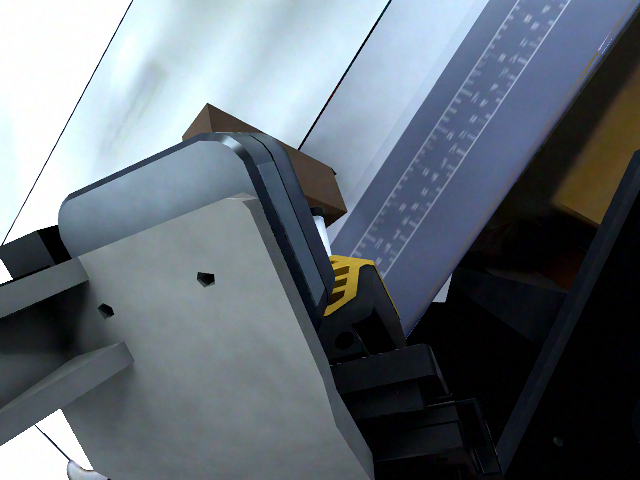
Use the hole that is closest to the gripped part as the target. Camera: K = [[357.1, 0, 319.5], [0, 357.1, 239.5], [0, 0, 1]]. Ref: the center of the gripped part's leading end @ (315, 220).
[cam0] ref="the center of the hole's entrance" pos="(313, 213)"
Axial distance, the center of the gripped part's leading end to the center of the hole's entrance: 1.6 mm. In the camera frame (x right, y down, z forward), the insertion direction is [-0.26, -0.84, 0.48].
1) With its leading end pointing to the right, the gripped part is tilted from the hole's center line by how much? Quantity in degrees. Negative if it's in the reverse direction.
+6.3
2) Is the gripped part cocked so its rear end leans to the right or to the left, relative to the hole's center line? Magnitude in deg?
left, 6.3 deg
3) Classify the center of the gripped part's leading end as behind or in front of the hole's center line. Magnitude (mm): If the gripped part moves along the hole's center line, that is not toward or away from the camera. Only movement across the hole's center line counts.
behind, 4.5 mm
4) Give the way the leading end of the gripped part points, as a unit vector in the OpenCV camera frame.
[-0.15, -0.86, 0.49]
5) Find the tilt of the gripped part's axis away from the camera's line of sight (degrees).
57.3 deg
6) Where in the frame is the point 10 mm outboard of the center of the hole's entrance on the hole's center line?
(318, 229)
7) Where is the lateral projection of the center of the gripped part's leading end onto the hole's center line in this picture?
(314, 215)
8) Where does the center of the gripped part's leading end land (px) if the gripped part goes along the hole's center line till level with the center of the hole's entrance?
(314, 217)
